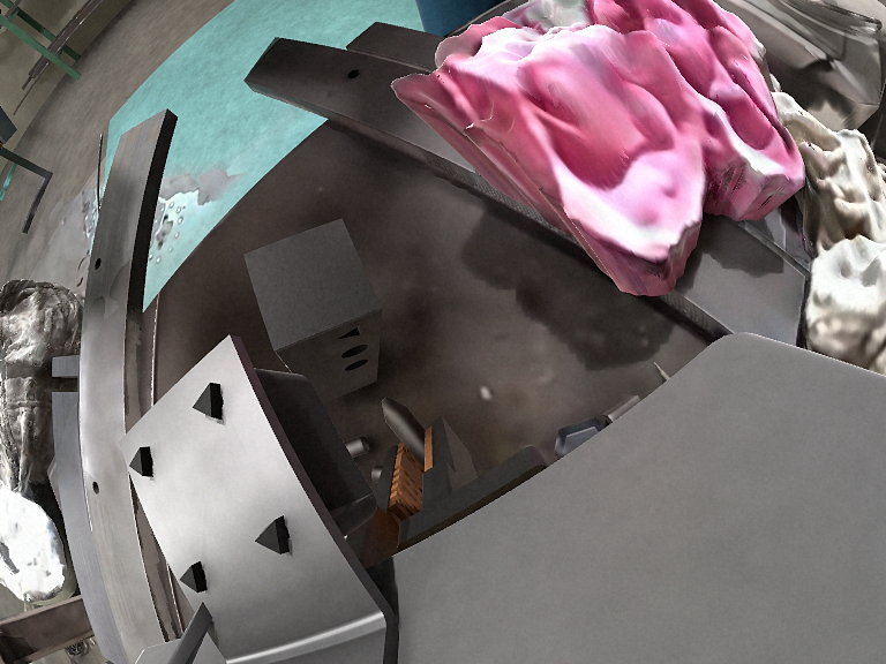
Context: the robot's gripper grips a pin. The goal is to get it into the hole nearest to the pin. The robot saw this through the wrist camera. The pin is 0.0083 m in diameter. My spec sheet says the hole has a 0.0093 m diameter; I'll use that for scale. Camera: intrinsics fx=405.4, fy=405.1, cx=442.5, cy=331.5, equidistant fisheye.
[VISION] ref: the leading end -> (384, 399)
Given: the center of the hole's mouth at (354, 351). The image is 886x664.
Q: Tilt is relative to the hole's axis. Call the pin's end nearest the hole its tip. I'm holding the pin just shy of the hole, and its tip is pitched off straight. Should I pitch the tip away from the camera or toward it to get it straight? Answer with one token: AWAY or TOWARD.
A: AWAY

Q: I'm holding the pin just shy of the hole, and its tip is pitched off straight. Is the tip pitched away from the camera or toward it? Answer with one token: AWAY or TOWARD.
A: TOWARD

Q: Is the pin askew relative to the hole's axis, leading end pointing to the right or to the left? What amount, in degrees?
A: 13.5° left

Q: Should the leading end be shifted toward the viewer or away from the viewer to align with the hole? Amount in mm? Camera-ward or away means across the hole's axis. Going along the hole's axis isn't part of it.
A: 1.9 mm toward

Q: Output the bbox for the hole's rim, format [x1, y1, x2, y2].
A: [341, 344, 368, 358]

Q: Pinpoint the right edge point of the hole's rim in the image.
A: (368, 345)

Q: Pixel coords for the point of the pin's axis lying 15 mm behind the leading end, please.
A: (413, 434)

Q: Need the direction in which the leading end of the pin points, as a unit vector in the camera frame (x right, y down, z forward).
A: [-0.58, -0.80, -0.15]

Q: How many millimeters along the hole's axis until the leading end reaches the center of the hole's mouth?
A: 17.5 mm

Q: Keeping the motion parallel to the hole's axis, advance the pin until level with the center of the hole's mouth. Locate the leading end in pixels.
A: (362, 349)
